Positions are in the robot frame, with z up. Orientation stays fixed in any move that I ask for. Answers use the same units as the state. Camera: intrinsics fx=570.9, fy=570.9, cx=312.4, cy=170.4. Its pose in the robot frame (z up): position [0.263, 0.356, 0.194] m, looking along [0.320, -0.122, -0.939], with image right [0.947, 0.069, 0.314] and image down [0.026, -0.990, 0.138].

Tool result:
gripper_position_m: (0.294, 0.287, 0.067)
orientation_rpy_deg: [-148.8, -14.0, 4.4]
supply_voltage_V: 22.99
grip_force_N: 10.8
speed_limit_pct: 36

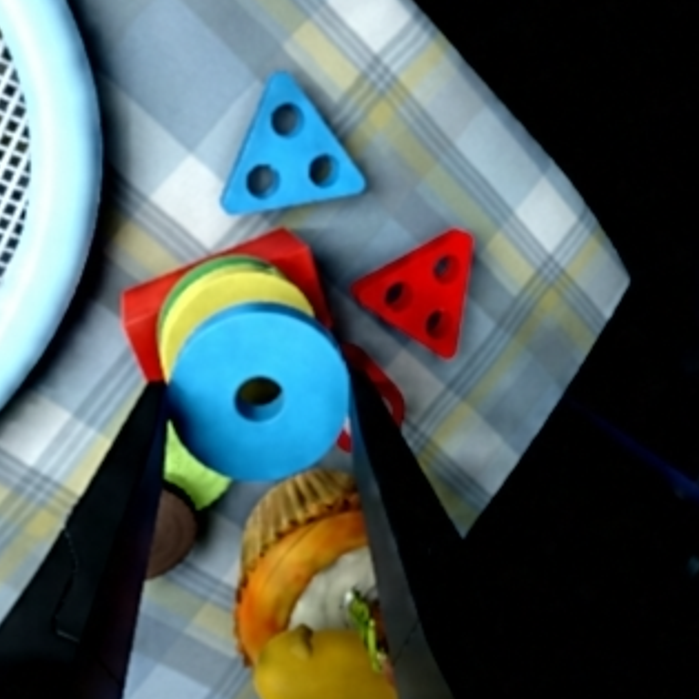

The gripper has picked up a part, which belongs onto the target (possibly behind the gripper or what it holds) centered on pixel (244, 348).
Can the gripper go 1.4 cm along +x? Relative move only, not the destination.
(0.014, 0.000, 0.000)
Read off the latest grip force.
10.8 N
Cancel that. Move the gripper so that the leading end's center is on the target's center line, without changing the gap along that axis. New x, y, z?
(0.293, 0.289, 0.067)
